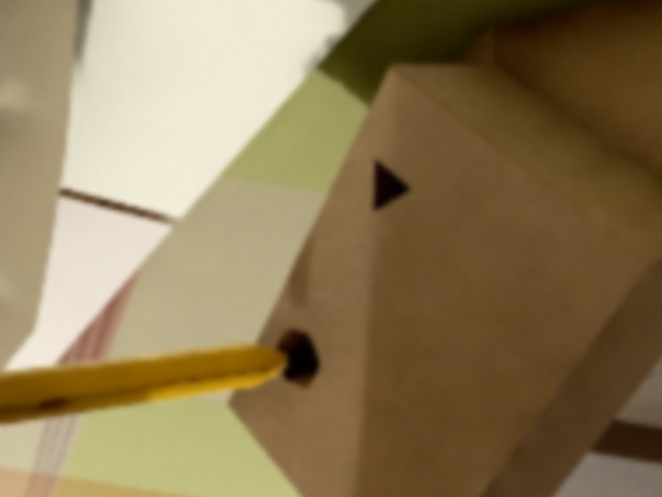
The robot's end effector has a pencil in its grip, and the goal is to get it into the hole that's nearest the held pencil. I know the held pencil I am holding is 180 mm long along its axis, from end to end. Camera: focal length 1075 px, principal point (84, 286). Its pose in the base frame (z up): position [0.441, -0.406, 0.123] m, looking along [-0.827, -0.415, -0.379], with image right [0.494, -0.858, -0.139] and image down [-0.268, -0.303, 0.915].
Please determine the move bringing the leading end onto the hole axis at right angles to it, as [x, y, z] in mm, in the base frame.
[2.0, -0.1, 0.3]
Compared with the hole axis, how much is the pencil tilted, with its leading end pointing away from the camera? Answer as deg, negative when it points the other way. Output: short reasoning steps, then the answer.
If it were straight, the pencil would be seen about 48° from end-on
It's seen about 40° from end-on
Its back end leans 48 - 40 = 8° toward the camera, so its leading end points away from the camera
So: 8
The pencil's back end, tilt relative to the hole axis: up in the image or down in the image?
up
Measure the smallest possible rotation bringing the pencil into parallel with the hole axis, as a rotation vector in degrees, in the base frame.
[1, -4, 8]
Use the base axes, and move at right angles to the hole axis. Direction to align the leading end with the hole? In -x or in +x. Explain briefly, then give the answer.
Move down in the image ≈ 0.2 mm, along [-0.09, -0.41, 0.91]
Move away from the camera ≈ -2.0 mm, along [-1.00, 0.04, -0.08]
x: 0.2 × -0.09 + -2.0 × -1.0 = 2.0 mm
So: +x
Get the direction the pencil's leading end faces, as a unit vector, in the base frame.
[-0.15, -0.91, -0.39]
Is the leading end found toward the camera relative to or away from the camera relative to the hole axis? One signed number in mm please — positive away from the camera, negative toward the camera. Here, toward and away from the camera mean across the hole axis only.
2.0
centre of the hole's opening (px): (297, 357)
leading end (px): (282, 359)
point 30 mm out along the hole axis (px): (165, 382)
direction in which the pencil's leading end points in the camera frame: [0.76, -0.04, 0.65]
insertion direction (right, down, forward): [0.84, -0.10, 0.53]
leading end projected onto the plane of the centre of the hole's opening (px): (289, 358)
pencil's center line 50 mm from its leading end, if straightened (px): (47, 404)
